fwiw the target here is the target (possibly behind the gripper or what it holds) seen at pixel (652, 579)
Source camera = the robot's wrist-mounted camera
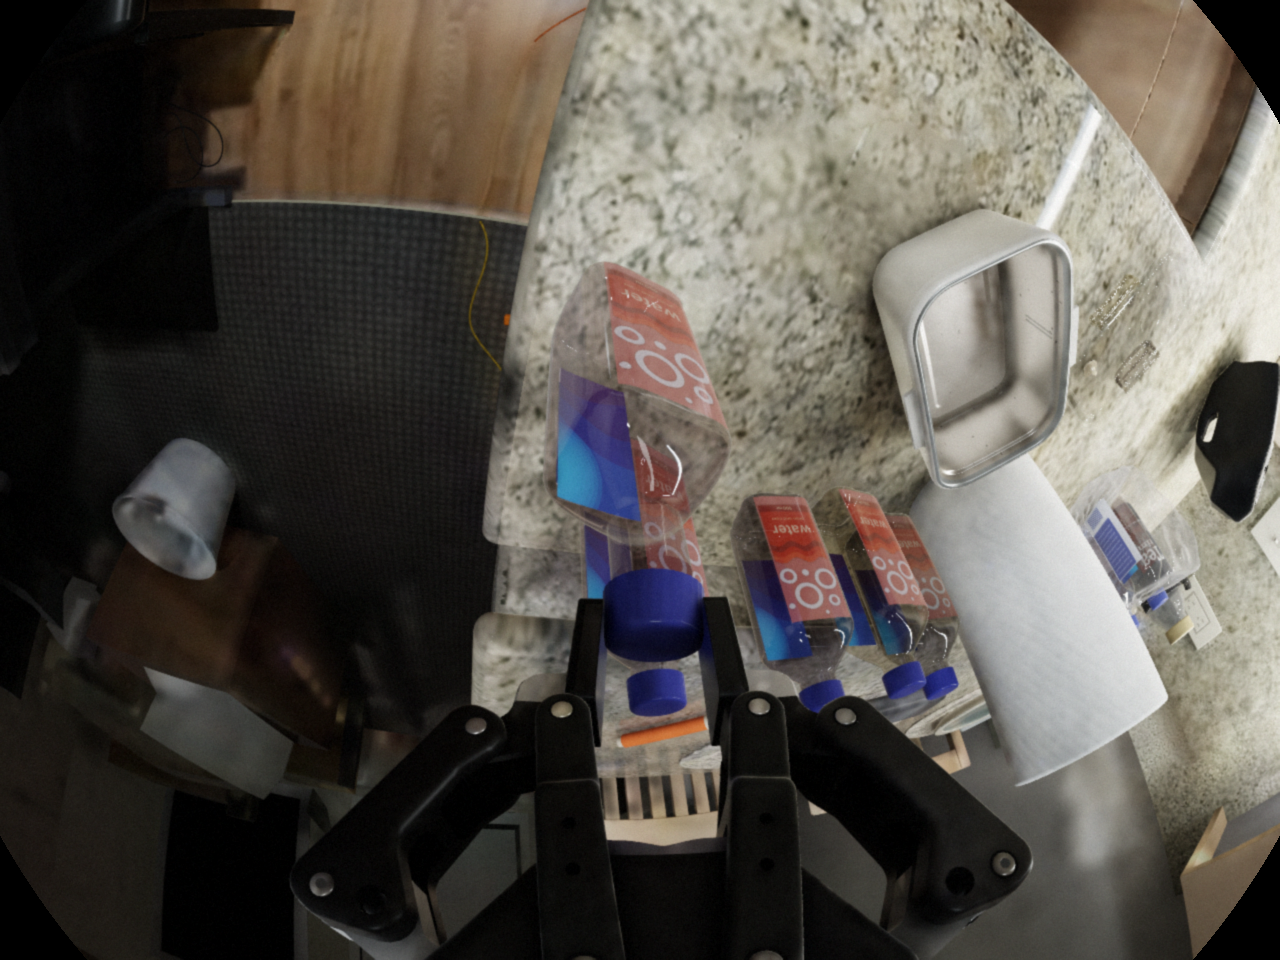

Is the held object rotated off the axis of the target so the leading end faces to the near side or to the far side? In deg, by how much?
near side, 1 degree
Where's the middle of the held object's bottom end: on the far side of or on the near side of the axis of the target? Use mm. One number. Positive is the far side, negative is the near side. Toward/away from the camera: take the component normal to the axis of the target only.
0.1
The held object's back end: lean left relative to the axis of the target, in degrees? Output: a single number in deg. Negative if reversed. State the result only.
6
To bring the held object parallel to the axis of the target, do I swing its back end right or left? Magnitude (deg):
right, 6 degrees
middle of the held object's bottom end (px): [653, 595]
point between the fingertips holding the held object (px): [654, 624]
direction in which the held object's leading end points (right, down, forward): [0.00, -0.74, 0.67]
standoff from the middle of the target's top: 5.7 mm
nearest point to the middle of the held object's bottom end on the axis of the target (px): [654, 594]
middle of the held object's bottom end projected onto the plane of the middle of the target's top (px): [651, 579]
